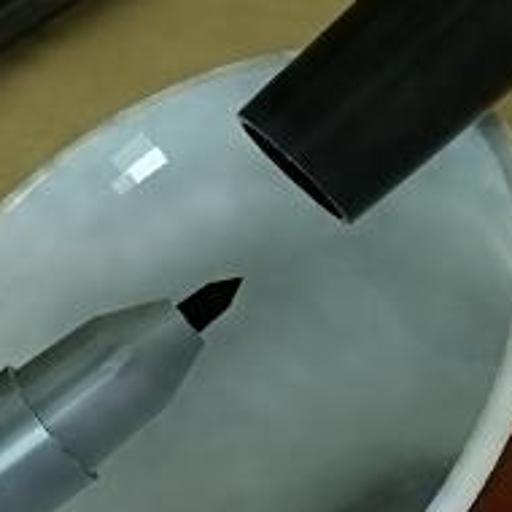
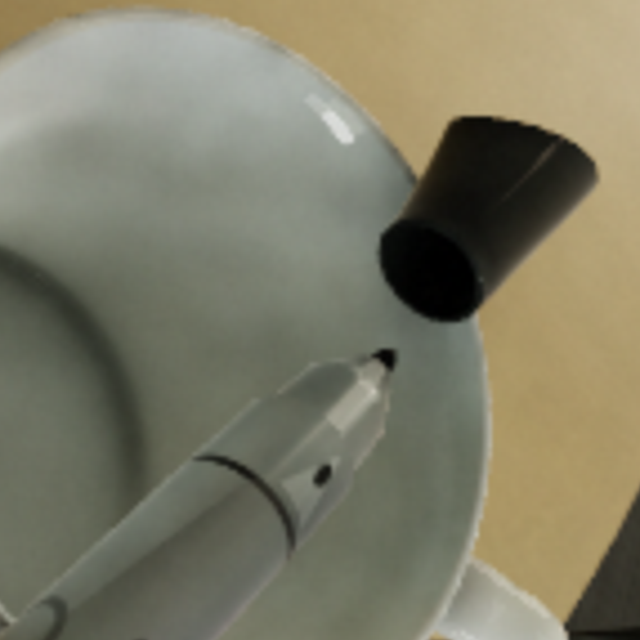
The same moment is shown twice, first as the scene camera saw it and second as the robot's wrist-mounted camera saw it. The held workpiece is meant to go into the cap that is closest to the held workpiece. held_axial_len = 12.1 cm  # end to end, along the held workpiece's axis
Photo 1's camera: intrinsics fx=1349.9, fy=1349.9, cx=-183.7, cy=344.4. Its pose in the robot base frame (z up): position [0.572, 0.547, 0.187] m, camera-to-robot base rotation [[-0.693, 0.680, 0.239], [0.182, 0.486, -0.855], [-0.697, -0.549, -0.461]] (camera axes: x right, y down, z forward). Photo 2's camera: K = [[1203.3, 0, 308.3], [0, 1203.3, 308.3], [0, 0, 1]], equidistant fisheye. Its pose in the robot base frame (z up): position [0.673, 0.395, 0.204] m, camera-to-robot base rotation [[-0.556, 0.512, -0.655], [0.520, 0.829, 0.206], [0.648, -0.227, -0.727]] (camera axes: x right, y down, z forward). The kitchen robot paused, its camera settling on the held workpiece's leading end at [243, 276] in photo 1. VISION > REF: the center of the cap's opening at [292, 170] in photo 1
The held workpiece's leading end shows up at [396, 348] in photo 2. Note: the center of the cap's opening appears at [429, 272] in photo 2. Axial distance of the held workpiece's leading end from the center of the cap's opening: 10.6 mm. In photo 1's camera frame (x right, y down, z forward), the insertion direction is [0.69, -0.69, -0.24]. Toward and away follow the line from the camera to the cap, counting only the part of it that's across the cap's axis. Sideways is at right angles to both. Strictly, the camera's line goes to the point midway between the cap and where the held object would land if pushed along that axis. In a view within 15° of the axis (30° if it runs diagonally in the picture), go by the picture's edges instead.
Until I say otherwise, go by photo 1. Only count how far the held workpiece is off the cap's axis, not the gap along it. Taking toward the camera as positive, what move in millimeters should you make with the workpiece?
-2.6 mm
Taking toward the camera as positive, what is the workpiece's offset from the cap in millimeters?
2.6 mm
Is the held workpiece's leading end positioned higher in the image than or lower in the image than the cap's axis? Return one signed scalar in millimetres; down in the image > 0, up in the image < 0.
4.4
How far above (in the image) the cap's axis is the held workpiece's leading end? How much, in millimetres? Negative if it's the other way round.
-4.4
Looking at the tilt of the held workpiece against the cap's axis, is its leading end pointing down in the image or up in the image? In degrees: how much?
down, 5°
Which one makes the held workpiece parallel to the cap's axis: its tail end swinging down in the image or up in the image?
down
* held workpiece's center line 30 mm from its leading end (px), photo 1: [7, 456]
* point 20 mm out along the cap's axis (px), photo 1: [144, 308]
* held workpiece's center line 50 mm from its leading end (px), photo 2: [158, 590]
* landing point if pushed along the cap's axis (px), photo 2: [437, 305]
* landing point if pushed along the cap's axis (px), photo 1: [326, 200]
